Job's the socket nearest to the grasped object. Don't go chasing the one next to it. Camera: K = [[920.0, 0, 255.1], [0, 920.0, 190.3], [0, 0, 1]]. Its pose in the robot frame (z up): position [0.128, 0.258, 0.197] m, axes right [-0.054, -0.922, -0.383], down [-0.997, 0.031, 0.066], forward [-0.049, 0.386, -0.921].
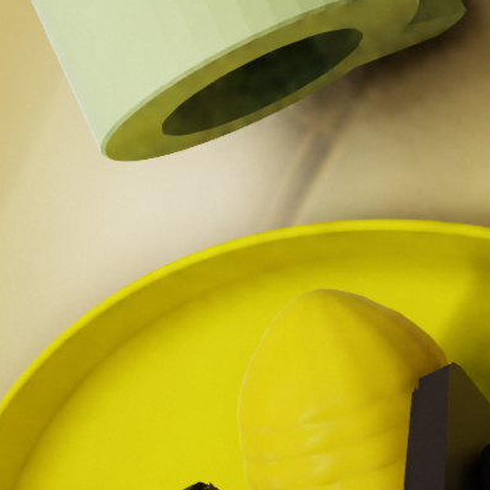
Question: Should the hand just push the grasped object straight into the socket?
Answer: Not yet. Tilt the grasped object's rear end 7° right, pivoting on its leading end. Move the grasped object 8.3 mm right and 7.9 mm away from the camera. Then guide it straight in.
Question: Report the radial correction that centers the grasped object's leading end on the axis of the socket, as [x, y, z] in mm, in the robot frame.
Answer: [2.1, -4.6, -10.3]
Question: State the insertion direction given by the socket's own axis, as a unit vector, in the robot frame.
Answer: [0.91, 0.41, 0.00]
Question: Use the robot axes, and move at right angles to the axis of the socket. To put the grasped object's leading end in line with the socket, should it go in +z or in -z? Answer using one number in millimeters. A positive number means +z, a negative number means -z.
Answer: -10.3
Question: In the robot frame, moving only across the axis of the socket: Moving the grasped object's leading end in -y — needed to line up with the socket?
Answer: yes
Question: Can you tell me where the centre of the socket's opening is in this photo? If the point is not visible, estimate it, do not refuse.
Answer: (262, 84)
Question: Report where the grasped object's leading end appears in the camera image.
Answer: (308, 292)
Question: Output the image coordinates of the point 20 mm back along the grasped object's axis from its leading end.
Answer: (347, 409)
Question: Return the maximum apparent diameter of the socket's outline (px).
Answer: 222
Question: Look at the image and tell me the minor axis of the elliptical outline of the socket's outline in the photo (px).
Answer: 48
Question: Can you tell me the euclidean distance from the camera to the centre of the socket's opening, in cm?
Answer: 16.5 cm
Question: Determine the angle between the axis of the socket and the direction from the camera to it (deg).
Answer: 78
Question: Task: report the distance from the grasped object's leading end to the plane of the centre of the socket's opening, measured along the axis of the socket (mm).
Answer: 36.4
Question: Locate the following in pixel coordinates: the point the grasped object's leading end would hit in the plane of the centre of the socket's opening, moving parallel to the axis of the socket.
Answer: (215, 96)
